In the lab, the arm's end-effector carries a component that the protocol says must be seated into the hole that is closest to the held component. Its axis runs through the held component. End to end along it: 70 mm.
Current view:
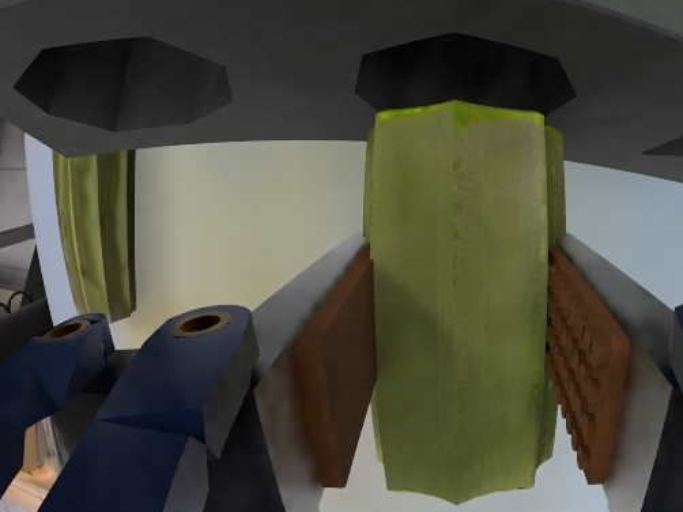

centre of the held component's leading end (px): (460, 125)
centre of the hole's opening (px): (460, 91)
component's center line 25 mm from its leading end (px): (459, 250)
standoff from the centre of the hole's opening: 7.7 mm
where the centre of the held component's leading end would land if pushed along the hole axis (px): (460, 90)
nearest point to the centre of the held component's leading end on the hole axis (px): (460, 125)
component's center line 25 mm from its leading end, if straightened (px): (459, 249)

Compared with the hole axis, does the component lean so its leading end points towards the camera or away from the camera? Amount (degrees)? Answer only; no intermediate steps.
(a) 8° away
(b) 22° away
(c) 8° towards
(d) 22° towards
c

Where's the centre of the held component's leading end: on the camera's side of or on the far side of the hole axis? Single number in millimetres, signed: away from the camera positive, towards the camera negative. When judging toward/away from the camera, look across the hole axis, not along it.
-0.1
